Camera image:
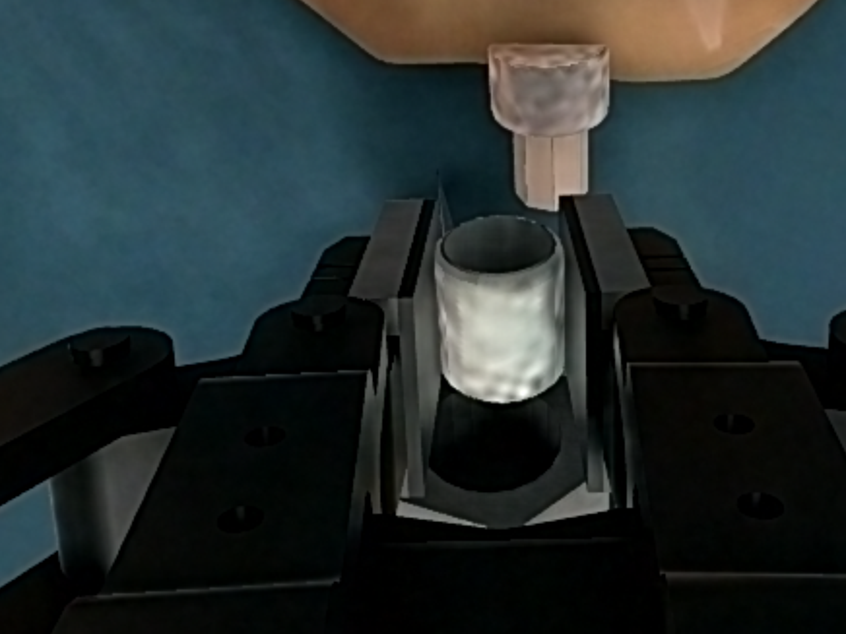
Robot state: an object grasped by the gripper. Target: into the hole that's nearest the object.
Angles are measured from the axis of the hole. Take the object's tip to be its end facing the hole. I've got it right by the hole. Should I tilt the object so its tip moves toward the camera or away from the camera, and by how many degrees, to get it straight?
Tip away from the camera, 5°
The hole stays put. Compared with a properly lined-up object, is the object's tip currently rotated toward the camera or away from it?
The tip is rotated 5° toward the camera.
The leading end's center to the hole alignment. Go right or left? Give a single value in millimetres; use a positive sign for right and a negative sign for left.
-2.1
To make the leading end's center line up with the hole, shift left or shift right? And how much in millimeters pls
left, 2.1 mm
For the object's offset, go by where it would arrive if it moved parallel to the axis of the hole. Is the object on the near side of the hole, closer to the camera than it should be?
No
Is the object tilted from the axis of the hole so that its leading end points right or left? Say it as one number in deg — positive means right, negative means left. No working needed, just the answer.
0
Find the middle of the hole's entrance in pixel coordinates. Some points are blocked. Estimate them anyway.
(490,435)
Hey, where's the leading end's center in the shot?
(503,367)
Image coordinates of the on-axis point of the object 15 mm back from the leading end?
(499,272)
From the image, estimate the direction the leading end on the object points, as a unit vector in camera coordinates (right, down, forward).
[0.04, 0.90, 0.43]
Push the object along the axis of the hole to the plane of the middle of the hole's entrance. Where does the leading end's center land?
(505,409)
